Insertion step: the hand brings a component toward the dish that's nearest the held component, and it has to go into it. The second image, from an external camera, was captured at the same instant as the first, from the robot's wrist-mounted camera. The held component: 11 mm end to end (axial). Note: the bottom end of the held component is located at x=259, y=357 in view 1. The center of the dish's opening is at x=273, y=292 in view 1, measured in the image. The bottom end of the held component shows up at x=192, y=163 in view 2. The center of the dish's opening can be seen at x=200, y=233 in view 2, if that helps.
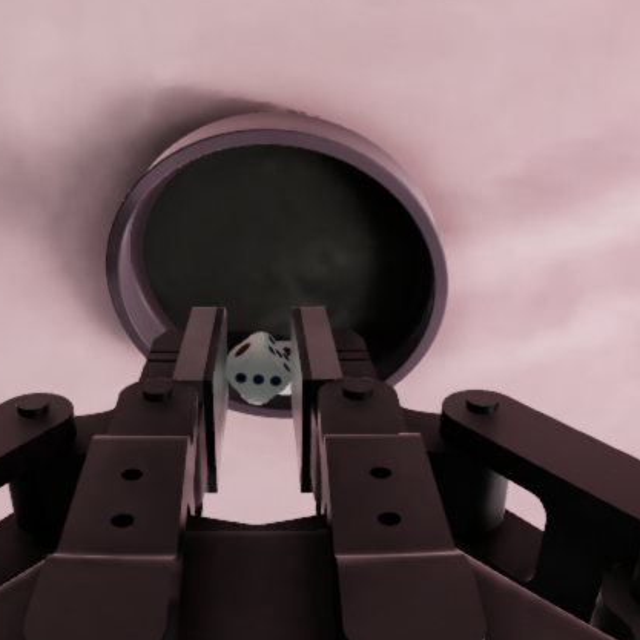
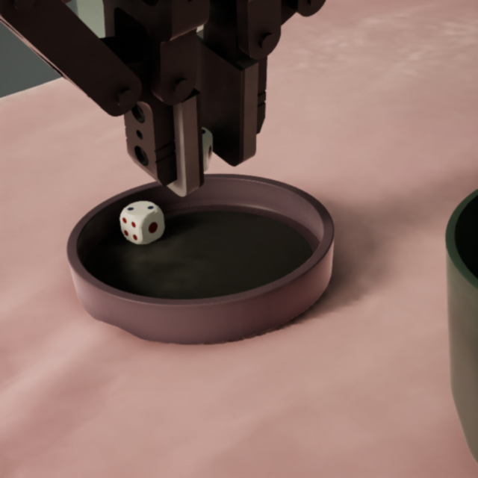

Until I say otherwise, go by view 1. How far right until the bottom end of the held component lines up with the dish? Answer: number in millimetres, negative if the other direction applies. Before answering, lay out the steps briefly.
Leading end at x=259, y=357, dish at x=273, y=292
Gap along the axis ≈ 23.8 mm
Pushed straight in, it lands at x=272, y=295
Its miss has a component of 0.3 px left
Scale that way ≈ 4.18 px/mm
Offset = 0.3 / 4.18 = 0.1 mm
Answer: 0.1

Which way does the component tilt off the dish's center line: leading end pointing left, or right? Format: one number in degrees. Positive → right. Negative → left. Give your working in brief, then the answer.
Leading end at x=259, y=357
10 mm back along its center line: x=258, y=378
If it were straight, that would be at x=253, y=388
The difference has a component of 3.3 px right
At about 4.93 px/mm, that's 3.3 / 4.93 = 0.7 mm
Its back end leans asin(0.7 / 10) = 4° that way, so its leading end points left
Answer: -4

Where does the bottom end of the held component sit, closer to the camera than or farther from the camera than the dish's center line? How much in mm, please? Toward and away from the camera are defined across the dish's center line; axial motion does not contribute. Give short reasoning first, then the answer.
View 1: leading end at x=259, y=357, dish at x=273, y=292
View 2: leading end at x=192, y=163, dish at x=200, y=233
Let g be the gap along the axis, d the offset away from view 1's camera, and s the offset to the right in view 1
s ≈ -0.1 mm
In view 1 it looks 14.3 mm out along the axis: 0.57 g + 0.82 d = 14.3
In view 2 it looks 21.2 mm out along the axis: 0.88 g + 0.44 d - 0.21 s = 21.2
Solving: g = 23.5 mm, d = 1.1 mm
Answer: 1.1 mm farther

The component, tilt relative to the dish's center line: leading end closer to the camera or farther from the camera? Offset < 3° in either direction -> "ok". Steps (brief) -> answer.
If it were straight, the component would be seen about 40° from end-on
It's seen about 25° from end-on
Its back end leans 40 - 25 = 15° closer to the camera, so its leading end points farther from the camera
Answer: Farther
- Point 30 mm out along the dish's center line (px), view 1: x=256, y=373
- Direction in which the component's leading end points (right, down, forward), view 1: [0.00, -0.27, 0.96]
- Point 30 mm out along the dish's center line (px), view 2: x=191, y=145
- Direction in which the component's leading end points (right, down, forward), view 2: [-0.01, 0.71, 0.70]
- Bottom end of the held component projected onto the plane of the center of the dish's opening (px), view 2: x=199, y=232
